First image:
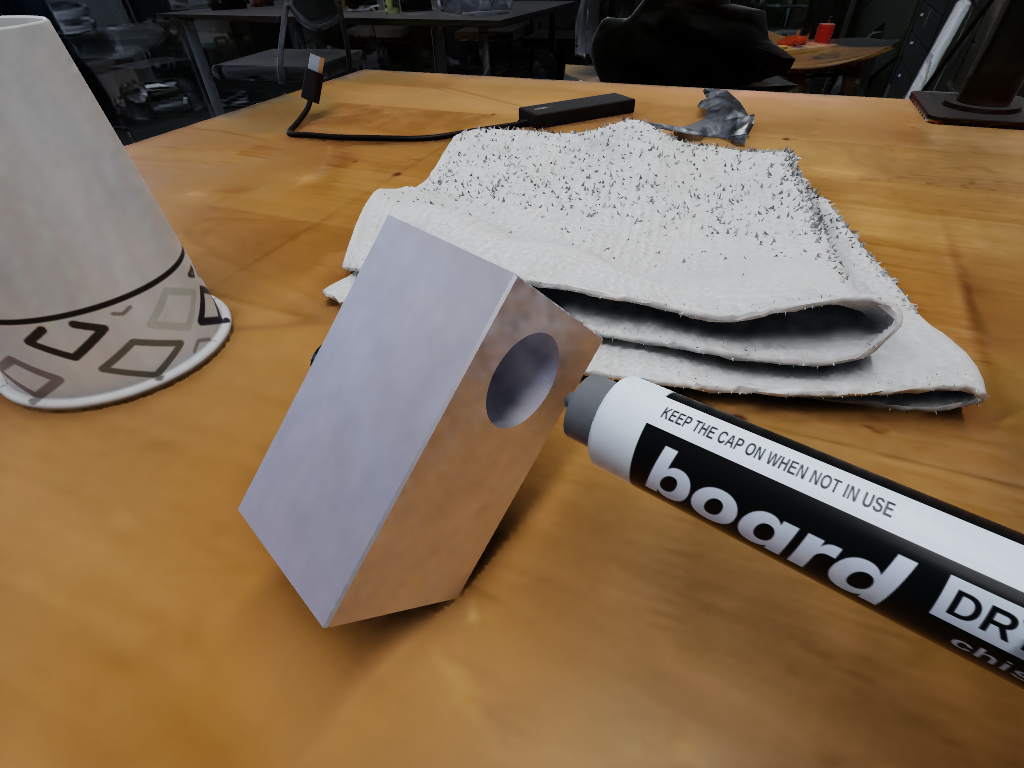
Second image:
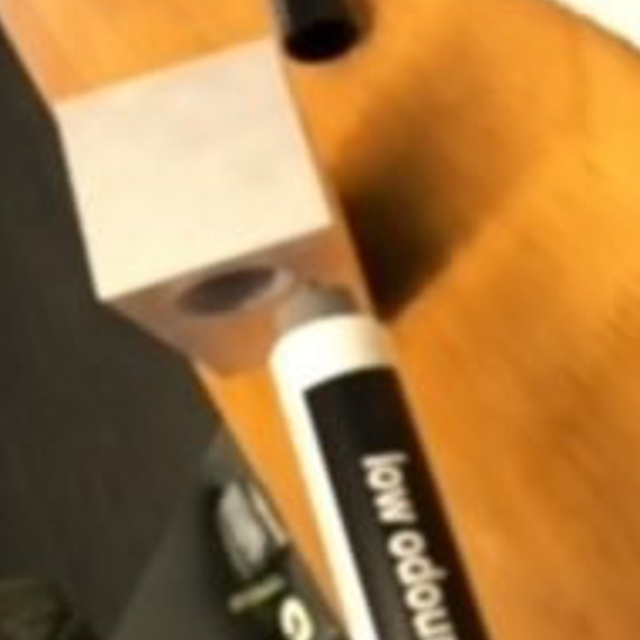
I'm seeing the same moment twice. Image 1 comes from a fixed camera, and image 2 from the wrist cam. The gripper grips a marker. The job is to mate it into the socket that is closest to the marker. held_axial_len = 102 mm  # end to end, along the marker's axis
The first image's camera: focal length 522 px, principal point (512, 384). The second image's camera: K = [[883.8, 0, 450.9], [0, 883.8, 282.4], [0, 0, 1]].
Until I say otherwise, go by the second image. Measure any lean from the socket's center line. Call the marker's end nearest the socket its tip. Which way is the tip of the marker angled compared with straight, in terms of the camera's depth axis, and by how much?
Away from the camera, 6°
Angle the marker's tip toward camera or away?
toward
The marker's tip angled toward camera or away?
away
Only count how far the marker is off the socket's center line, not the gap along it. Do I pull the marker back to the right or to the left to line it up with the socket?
left
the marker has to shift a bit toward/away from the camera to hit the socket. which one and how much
away, 2.2 mm
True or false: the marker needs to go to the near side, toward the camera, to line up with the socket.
False
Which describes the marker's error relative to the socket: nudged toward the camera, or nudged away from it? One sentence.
It's nudged toward the camera.
